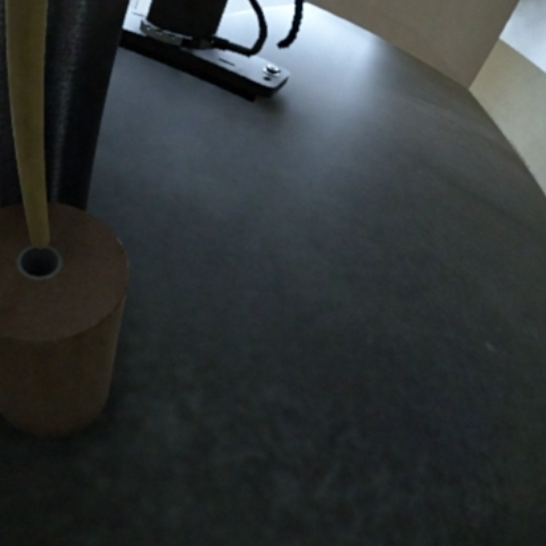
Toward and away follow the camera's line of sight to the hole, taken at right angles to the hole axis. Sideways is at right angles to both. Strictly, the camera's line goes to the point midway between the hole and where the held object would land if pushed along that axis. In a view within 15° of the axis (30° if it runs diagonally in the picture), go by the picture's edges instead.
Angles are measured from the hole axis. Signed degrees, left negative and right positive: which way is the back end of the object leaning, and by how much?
-6°
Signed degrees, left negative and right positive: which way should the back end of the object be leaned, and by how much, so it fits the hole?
+6°
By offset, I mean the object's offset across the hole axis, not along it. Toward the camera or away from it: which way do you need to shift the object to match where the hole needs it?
Toward
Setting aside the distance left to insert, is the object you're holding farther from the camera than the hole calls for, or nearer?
Farther
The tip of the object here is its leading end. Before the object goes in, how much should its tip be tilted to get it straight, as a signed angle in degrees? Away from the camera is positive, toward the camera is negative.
-2°
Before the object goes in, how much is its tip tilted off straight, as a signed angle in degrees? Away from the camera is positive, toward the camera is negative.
+2°
